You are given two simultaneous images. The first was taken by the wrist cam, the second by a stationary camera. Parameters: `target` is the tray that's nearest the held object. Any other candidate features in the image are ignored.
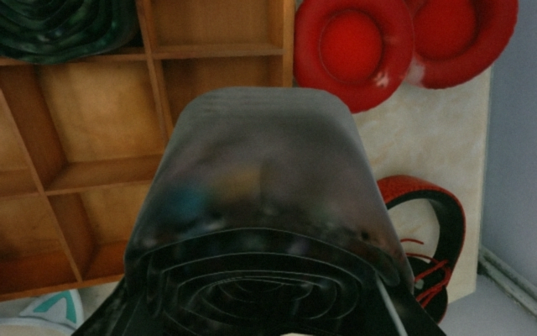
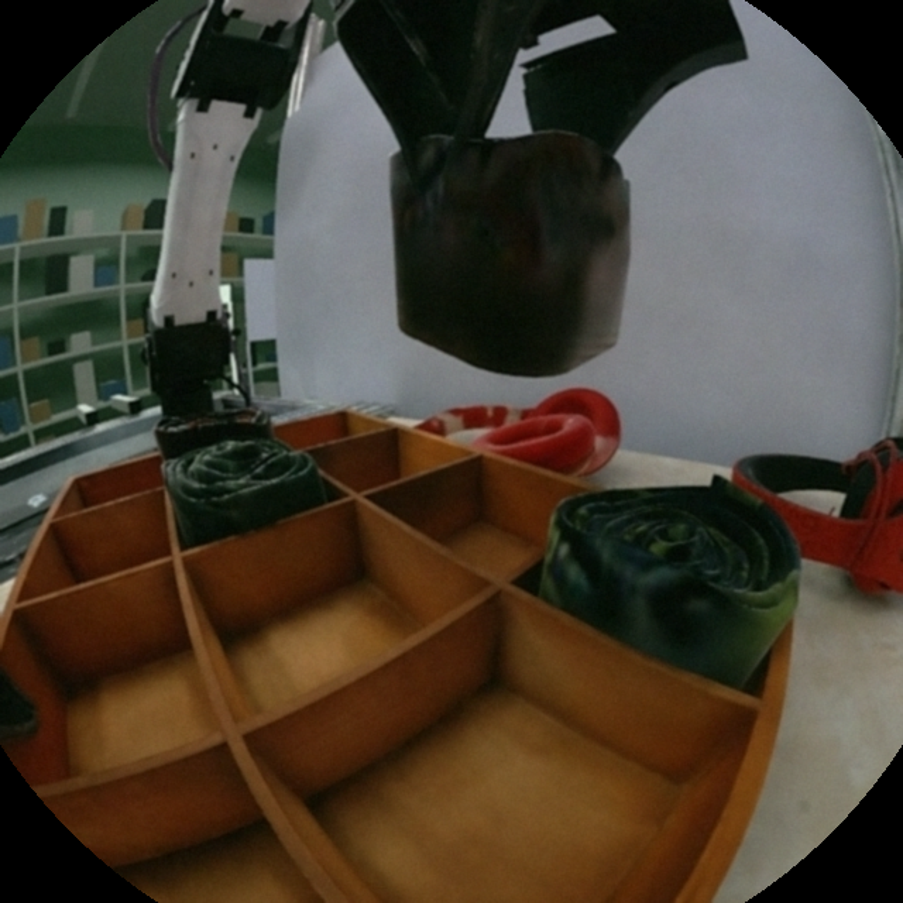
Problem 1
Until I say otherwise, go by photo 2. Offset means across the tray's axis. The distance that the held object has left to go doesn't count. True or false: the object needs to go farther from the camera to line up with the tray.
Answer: False

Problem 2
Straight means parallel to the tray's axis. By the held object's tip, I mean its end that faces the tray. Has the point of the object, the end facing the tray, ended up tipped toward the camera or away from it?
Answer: Away from it

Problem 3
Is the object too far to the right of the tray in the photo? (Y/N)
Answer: Y

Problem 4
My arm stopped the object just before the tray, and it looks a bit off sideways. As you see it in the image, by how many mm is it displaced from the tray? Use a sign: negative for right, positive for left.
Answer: -7 mm

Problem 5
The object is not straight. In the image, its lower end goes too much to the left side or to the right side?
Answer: left

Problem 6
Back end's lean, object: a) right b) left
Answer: a

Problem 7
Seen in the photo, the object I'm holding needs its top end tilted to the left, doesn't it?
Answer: Yes
